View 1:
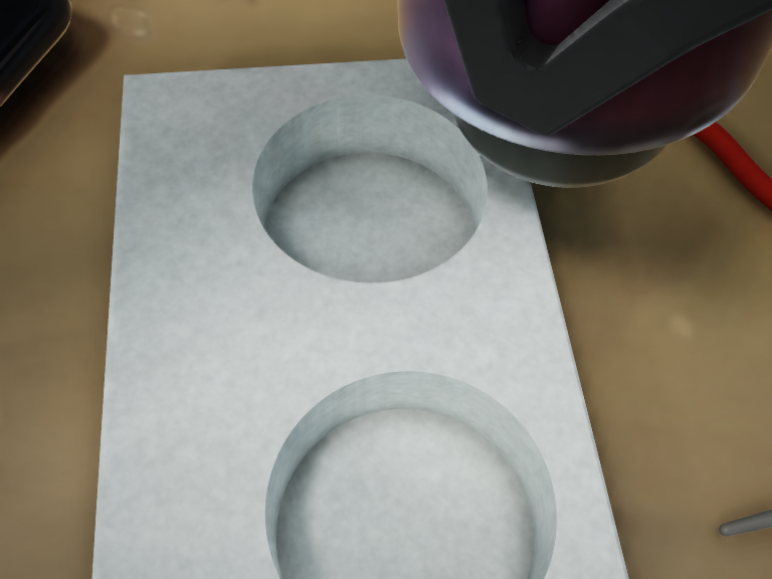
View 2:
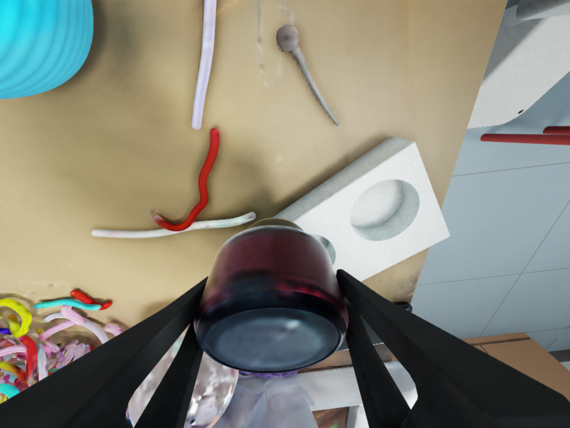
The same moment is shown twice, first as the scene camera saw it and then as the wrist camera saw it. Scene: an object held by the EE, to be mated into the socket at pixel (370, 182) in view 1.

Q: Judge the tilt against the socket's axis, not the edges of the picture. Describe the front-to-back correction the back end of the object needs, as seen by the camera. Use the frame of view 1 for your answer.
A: Leaning toward the camera

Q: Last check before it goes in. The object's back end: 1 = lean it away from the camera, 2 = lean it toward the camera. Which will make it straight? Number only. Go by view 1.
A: 2

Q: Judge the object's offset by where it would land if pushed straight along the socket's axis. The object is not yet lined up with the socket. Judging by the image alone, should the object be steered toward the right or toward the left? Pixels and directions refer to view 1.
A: Toward the left

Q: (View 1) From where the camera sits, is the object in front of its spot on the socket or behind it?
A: behind

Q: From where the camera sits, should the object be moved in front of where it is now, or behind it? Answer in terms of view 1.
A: in front

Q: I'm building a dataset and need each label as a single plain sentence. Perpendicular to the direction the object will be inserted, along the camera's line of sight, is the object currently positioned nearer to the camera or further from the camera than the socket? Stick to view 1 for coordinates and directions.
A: It is positioned further from the camera.

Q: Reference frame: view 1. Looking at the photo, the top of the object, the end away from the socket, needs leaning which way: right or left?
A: right

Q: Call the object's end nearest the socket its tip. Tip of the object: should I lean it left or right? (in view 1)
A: Left.

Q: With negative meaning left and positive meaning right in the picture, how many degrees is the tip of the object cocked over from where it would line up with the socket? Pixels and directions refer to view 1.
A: 4°
